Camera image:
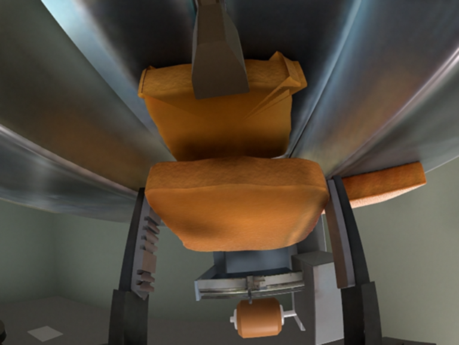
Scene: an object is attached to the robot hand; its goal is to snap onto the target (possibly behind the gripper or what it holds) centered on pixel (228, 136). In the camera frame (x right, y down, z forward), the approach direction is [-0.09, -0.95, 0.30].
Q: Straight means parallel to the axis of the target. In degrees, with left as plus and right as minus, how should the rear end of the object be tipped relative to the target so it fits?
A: -3°
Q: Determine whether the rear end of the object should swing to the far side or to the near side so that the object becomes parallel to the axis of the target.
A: Far side
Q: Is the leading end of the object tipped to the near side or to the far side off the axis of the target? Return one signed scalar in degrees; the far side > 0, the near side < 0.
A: 17
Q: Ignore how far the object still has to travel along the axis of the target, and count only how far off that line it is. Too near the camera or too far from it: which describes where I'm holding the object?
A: Too far from it.
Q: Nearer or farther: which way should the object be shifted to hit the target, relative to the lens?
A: Nearer
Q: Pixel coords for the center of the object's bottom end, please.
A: (242, 208)
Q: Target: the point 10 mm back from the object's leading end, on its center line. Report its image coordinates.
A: (242, 225)
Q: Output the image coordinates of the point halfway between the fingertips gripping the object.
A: (238, 191)
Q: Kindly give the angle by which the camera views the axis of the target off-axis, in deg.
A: 63 degrees
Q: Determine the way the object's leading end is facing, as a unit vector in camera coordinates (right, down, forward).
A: [-0.01, -0.83, 0.56]
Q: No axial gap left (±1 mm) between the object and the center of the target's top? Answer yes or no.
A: No
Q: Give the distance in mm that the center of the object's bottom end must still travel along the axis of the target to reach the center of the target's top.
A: 31 mm
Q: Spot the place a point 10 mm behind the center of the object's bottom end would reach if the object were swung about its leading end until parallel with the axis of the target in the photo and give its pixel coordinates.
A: (243, 226)
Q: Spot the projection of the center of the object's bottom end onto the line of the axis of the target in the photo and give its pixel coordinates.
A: (235, 201)
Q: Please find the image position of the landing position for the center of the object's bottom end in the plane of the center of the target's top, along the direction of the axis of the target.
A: (236, 155)
